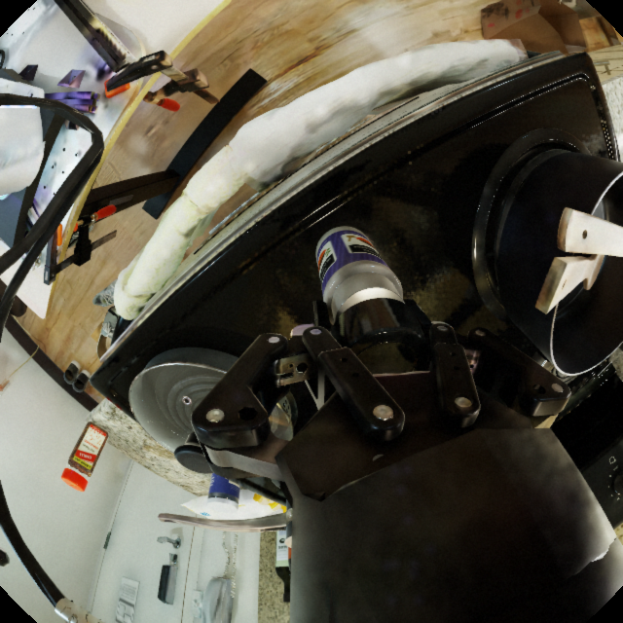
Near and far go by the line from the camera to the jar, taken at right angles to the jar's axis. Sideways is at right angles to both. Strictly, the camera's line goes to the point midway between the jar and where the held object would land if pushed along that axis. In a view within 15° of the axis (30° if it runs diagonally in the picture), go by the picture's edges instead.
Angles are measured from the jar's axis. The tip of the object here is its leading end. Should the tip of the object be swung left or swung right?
It should be swung left.
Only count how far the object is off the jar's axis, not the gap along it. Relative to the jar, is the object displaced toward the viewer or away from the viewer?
Away from the viewer
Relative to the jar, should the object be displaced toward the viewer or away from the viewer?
Toward the viewer
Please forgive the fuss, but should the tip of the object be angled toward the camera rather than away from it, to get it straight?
No
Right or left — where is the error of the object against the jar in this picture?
Left
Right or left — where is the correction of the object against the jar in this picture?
Right
